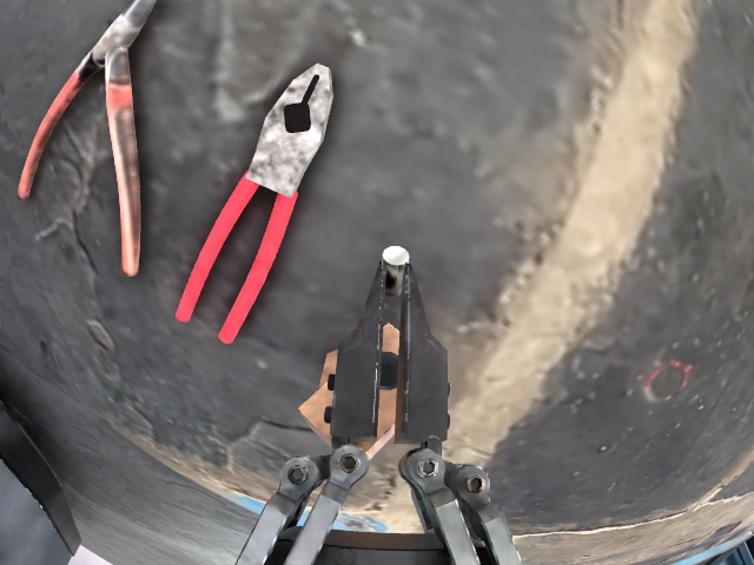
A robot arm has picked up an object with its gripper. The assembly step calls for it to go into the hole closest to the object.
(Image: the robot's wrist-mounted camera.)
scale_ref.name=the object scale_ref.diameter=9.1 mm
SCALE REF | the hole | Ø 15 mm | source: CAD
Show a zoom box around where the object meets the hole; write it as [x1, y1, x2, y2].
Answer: [250, 250, 460, 460]
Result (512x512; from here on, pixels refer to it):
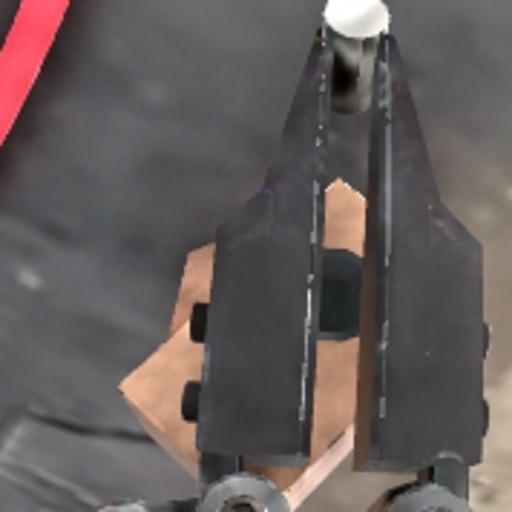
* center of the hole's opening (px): (332,293)
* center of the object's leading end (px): (346,91)
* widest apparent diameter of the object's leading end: 58 px
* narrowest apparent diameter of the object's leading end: 44 px
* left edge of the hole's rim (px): (290,288)
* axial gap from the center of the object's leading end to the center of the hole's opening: 33.1 mm
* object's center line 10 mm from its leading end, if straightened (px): (350,52)
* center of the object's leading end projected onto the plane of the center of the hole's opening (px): (335,192)
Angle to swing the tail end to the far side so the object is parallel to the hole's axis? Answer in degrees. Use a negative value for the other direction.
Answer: -3
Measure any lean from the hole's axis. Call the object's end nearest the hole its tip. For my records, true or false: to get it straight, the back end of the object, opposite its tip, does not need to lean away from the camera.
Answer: True
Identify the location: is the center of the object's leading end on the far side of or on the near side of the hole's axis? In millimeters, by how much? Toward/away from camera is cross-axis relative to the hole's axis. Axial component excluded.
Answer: 20.5 mm to the far side
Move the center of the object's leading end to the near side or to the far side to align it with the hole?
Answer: near side
